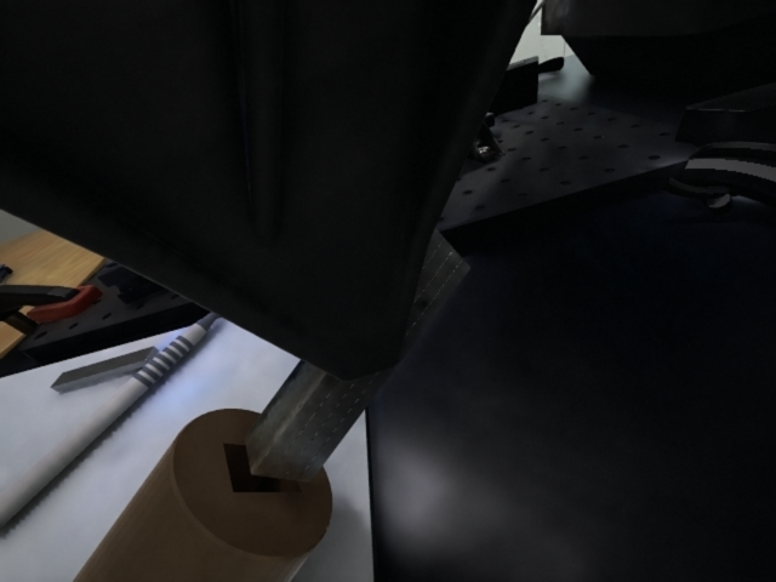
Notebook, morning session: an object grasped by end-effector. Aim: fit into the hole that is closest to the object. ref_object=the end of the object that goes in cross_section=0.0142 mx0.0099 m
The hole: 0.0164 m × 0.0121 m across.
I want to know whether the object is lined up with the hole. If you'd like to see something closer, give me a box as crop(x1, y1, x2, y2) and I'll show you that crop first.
crop(140, 320, 370, 550)
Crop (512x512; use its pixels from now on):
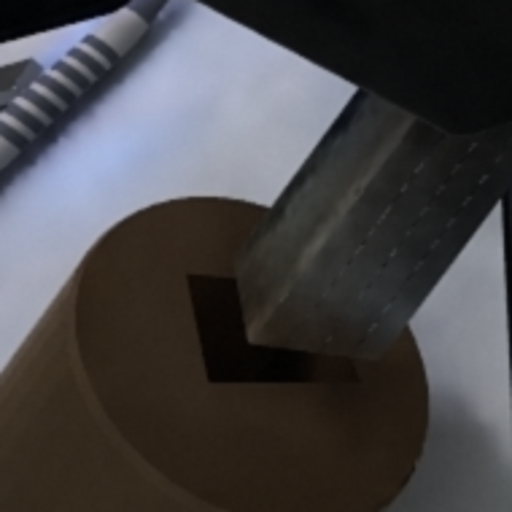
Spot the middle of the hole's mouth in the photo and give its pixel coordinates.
[274, 328]
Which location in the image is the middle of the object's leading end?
[304, 312]
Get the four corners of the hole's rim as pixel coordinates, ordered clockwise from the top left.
[185, 273], [325, 286], [360, 382], [205, 384]
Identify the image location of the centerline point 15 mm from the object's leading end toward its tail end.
[397, 187]
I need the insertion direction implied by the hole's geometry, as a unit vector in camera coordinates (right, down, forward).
[-0.59, 0.81, 0.03]
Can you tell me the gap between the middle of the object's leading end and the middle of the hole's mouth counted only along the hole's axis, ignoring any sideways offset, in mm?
4.3
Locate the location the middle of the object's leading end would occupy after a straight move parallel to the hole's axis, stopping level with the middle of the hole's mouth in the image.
[278, 348]
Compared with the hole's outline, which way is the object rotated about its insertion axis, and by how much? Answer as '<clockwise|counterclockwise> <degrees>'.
clockwise 4
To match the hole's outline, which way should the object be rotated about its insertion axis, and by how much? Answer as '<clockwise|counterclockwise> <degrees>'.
counterclockwise 4
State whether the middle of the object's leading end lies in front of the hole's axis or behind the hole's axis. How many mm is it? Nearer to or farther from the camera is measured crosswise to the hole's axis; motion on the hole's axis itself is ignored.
1.7 mm in front
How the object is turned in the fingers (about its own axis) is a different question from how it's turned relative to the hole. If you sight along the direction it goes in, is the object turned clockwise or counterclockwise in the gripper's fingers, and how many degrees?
Clockwise, 2 degrees
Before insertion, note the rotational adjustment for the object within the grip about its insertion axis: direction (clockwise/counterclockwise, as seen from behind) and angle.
Counterclockwise, 2°
